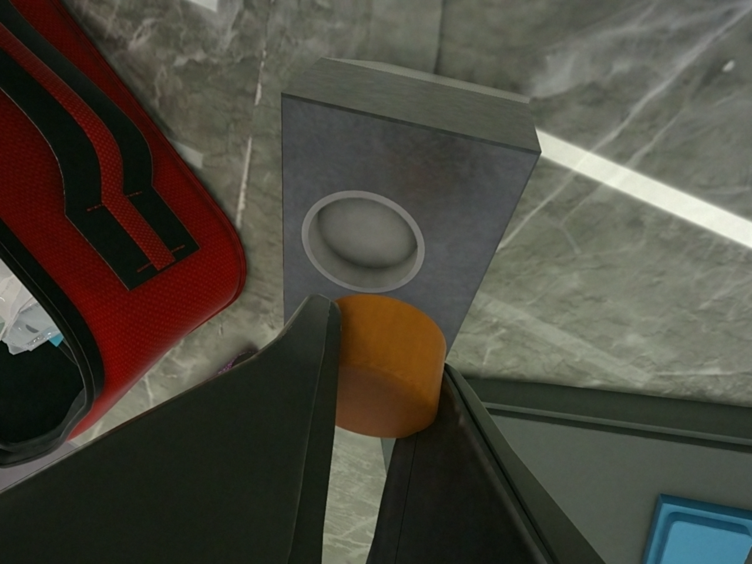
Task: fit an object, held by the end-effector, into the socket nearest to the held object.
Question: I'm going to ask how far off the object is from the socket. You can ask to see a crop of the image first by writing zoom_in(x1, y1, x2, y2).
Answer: zoom_in(250, 130, 570, 450)
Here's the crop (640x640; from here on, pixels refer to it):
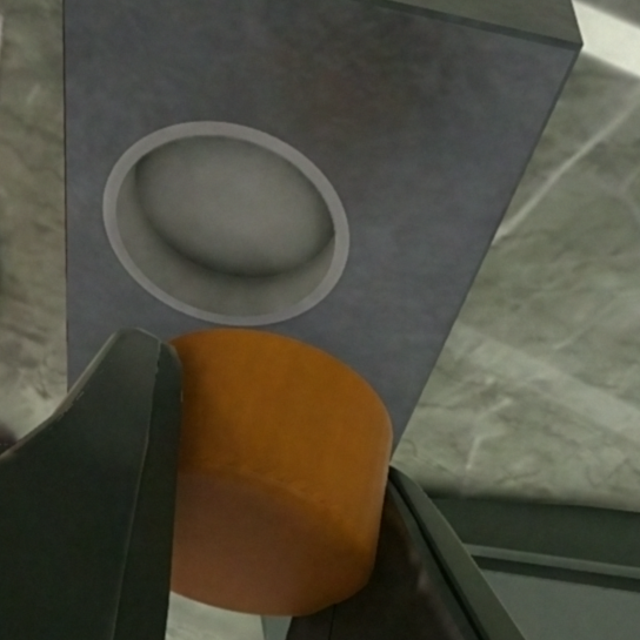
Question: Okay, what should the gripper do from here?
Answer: Tilt the object's back end 3° to the near side, pivoting on its leading end. Shift the object 10.6 mm left and 2.8 mm to the far side. Then guide it straight in.
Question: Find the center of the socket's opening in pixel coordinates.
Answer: (223, 233)
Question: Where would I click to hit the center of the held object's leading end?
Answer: (259, 421)
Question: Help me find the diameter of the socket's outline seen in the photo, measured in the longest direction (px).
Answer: 225 px
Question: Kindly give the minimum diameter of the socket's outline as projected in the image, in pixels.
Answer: 174 px
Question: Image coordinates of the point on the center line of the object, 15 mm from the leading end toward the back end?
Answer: (225, 546)
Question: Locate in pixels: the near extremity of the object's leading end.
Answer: (290, 338)
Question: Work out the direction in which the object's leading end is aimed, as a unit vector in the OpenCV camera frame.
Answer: [0.22, -0.68, 0.69]
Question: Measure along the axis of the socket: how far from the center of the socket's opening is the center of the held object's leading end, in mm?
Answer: 32.5 mm
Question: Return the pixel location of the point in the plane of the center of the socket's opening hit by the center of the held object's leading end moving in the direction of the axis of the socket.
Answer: (301, 240)
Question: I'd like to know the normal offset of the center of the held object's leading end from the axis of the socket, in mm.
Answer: 10.9 mm
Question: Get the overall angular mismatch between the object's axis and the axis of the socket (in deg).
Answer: 3°
